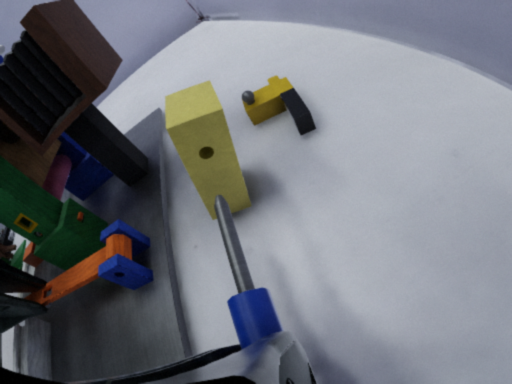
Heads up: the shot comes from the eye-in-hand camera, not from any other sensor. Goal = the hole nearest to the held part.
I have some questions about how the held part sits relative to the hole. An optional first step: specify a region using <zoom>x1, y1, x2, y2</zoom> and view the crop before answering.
<zoom>160, 120, 320, 280</zoom>
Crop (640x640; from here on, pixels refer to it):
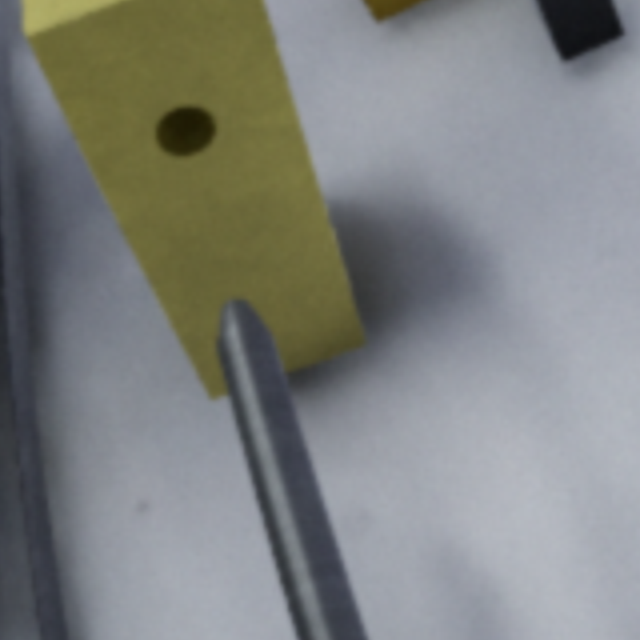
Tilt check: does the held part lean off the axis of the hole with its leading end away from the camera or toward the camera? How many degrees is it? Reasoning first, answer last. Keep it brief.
If it were straight, the held part would be seen about 47° from end-on
It's seen about 55° from end-on
Its rear end leans 55 - 47 = 8° away from the camera, so its leading end points toward the camera
So: Toward, 8°
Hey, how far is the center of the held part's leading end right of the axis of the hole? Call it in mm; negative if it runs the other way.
0.1
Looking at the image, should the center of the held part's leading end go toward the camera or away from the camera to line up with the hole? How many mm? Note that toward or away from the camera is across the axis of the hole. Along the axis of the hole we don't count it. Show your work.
Leading end at (234, 305), hole at (185, 131)
Gap along the axis ≈ 23.3 mm
Pushed straight in, it lands at (196, 169)
Its miss has a component of 39.8 px away from the camera
Scale that way ≈ 6.54 px/mm
Offset = 39.8 / 6.54 = 6.1 mm
So: Toward, 6.1 mm
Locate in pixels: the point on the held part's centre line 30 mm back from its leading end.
(309, 564)
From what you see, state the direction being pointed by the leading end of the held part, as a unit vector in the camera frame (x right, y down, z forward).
[-0.30, -0.78, 0.55]
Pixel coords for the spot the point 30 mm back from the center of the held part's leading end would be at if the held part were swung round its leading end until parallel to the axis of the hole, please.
(307, 547)
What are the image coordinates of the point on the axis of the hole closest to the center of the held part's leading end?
(222, 265)
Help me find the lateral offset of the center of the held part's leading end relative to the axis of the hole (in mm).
6.1 mm
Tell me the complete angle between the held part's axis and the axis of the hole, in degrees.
7°
